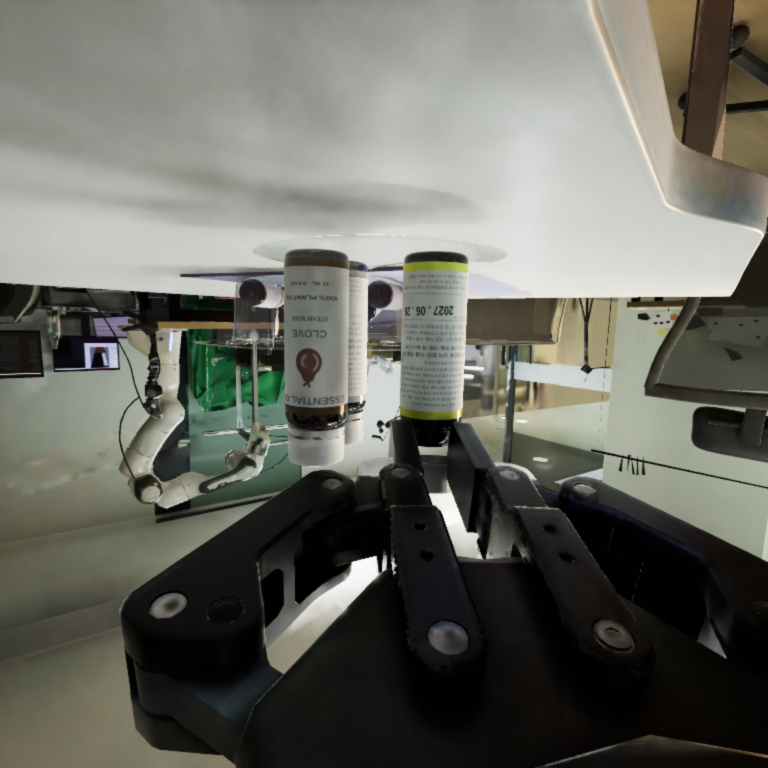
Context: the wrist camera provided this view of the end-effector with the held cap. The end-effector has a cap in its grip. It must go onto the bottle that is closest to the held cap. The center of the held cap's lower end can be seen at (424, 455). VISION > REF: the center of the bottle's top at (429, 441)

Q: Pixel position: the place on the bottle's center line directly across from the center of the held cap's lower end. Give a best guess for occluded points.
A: (429, 455)

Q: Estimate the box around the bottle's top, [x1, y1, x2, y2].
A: [408, 436, 450, 447]

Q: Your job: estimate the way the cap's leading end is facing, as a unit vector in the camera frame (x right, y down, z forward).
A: [0.04, -0.99, 0.16]

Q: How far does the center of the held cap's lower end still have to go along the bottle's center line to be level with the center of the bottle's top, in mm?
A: 5.3 mm

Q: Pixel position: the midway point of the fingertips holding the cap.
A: (428, 446)

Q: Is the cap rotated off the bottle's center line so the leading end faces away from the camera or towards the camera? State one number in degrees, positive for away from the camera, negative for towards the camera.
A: 17.2

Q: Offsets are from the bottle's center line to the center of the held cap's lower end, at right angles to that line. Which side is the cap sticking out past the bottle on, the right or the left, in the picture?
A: left

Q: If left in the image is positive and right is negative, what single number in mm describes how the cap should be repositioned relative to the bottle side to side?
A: -1.8 mm

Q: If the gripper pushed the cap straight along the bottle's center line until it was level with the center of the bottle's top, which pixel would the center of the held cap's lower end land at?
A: (424, 441)

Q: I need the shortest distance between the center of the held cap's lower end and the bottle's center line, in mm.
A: 1.8 mm
